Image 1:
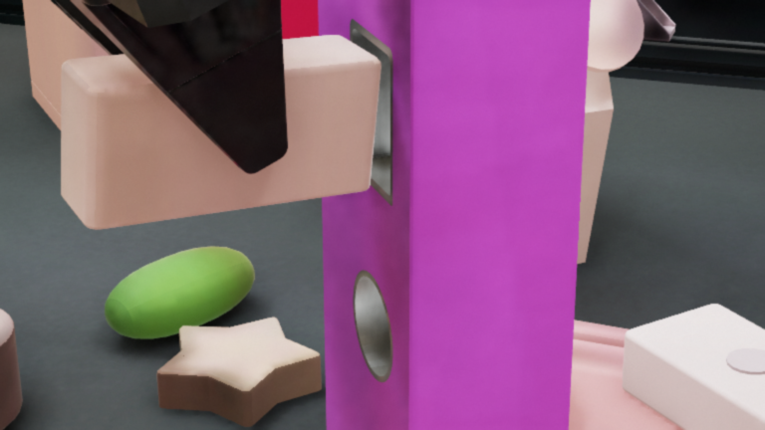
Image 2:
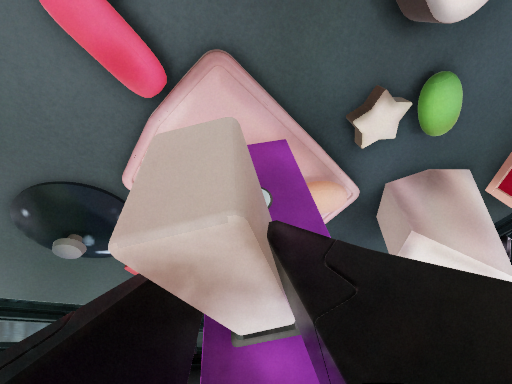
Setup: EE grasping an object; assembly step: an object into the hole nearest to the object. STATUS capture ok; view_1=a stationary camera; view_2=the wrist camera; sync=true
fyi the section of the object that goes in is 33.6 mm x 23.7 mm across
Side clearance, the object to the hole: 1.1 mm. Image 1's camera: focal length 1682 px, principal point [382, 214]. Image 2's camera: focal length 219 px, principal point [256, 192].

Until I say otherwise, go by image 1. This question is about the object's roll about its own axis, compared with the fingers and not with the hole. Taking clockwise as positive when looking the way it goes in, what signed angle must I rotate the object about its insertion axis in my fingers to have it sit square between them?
-3°

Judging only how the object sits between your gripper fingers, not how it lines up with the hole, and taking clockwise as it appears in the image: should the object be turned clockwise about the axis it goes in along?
No

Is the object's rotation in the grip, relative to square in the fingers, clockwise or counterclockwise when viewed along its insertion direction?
Clockwise

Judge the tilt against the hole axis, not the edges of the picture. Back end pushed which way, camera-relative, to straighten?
Away from the camera.

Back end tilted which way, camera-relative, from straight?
Toward the camera.
